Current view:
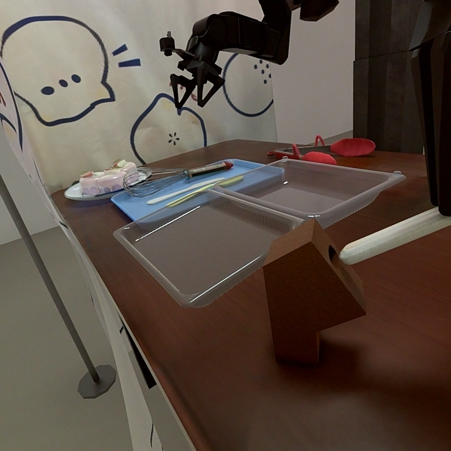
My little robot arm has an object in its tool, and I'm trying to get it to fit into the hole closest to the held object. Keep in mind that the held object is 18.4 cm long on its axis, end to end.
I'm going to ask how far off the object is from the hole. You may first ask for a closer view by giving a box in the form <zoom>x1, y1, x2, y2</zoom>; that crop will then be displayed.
<zoom>320, 200, 450, 330</zoom>
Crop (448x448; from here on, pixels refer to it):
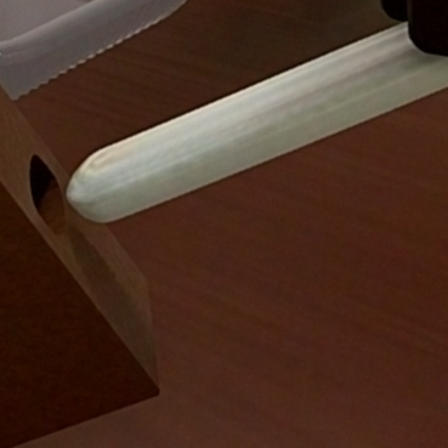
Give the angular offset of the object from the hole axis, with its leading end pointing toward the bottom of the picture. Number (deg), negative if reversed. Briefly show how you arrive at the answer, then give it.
Leading end at (71, 198)
50 mm back along its center line: (363, 78)
If it were straight, that would be at (357, 63)
The difference has a component of 15.8 px toward the bottom of the picture
At about 6.68 px/mm, that's 15.8 / 6.68 = 2.4 mm
Its tail end leans asin(2.4 / 50) = 3° that way, so its leading end points toward the top of the picture
=> -3
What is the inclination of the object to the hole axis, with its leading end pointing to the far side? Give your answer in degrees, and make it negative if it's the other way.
6
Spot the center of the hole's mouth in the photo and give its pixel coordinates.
(47, 194)
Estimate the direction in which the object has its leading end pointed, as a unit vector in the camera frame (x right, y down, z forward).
[-0.68, 0.43, 0.59]
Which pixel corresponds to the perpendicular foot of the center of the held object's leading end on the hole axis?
(63, 187)
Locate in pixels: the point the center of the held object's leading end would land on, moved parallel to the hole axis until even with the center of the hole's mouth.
(55, 206)
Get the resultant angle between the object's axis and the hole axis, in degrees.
6
